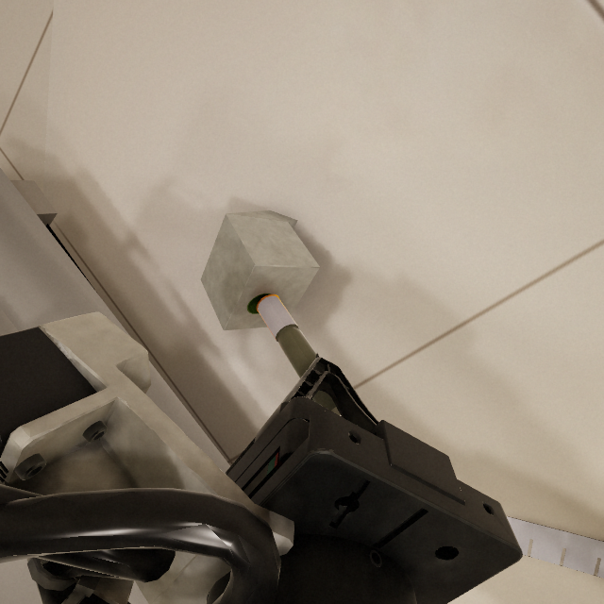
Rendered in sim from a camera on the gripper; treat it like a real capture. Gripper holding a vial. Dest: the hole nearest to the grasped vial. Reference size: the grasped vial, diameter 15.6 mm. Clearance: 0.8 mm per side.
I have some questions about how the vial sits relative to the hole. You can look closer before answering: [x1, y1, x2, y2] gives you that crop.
[210, 260, 350, 400]
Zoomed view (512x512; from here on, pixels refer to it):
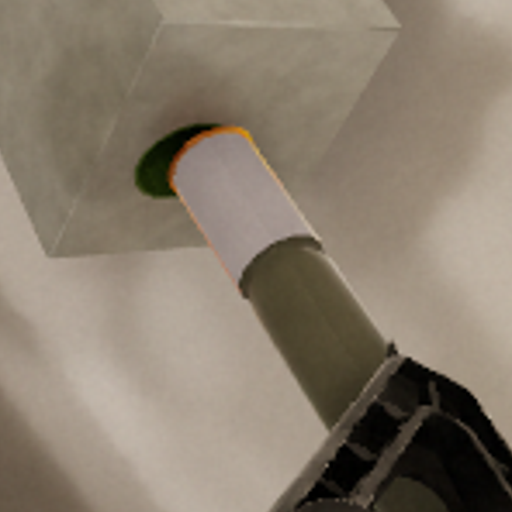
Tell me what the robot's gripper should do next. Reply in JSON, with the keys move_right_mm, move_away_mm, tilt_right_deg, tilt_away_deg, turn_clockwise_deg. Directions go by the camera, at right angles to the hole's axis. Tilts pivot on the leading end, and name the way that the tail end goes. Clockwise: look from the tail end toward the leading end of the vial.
{"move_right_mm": -3.7, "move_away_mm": 1.7, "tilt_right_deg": -3, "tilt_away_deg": 4, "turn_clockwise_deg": 0}
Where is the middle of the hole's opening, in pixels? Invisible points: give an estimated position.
(185, 161)
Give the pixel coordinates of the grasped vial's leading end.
(211, 162)
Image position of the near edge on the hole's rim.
(170, 134)
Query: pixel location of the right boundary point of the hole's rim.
(231, 136)
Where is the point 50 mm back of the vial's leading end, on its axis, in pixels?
(357, 385)
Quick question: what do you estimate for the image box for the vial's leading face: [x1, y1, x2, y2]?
[168, 126, 253, 196]
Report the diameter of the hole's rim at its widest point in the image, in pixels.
103 px
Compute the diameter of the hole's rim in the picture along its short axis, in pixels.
58 px
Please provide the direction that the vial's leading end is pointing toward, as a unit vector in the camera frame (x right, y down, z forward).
[-0.48, -0.65, 0.59]
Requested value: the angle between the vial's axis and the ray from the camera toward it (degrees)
51°
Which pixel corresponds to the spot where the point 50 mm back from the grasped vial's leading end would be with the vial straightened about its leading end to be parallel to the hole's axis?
(347, 403)
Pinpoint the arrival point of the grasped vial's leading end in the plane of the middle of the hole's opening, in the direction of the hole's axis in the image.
(202, 145)
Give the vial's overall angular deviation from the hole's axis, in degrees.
5°
